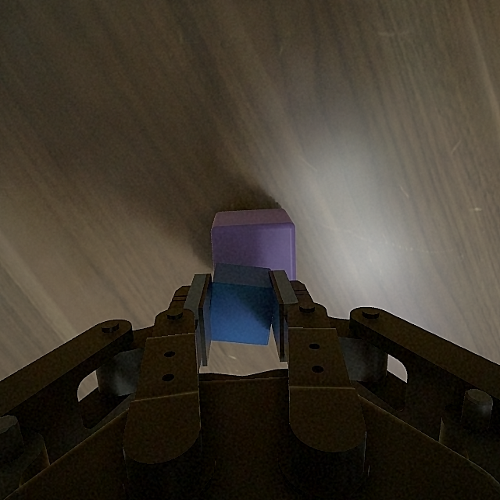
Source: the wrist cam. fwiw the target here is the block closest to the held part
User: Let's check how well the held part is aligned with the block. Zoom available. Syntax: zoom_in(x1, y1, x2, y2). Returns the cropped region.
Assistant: zoom_in(110, 150, 330, 370)
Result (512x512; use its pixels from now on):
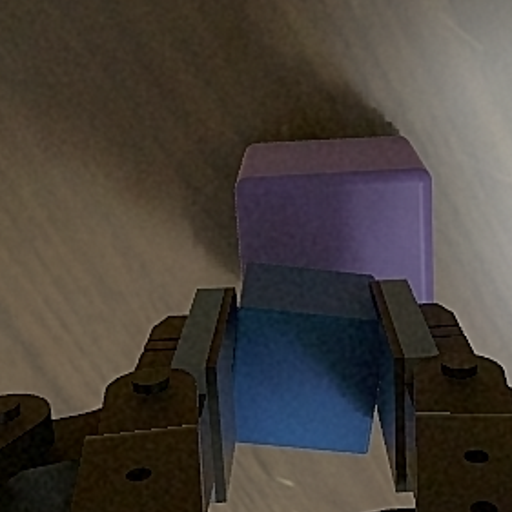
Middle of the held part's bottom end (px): (302, 327)
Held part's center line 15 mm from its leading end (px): (304, 359)
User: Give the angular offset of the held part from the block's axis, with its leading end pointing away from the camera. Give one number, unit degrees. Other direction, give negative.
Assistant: 1
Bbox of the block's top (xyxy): [235, 172, 433, 361]
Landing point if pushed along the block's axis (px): (302, 295)
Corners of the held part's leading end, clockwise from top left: (245, 260), (375, 274), (357, 390), (232, 378)
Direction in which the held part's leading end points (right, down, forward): [-0.04, -0.28, 0.96]
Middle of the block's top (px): (337, 269)
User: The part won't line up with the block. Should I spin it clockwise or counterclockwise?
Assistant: Spin it 10° counterclockwise.
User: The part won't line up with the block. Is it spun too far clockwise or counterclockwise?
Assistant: It's spun 10° too far clockwise.
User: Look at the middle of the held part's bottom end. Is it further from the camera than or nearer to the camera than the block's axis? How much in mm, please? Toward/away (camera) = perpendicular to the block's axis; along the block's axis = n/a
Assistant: Further, 5.3 mm
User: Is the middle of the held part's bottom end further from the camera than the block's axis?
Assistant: Yes
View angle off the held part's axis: 23 degrees
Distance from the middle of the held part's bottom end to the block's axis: 9.5 mm
